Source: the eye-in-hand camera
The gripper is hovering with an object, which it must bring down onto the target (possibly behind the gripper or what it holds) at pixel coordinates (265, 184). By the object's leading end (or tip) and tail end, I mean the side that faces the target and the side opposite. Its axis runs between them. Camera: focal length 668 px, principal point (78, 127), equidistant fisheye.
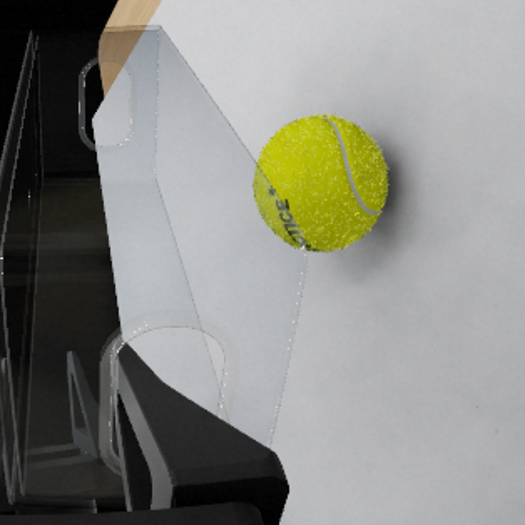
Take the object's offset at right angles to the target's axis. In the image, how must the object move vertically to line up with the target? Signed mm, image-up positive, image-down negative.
+3.6 mm
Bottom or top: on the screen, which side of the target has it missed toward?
bottom
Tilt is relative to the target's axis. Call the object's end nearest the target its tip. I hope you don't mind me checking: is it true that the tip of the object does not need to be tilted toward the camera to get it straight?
Yes
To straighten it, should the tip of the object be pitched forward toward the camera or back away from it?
The tip should be pitched back away from the camera.
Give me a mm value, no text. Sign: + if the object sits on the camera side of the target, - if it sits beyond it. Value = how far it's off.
10.5
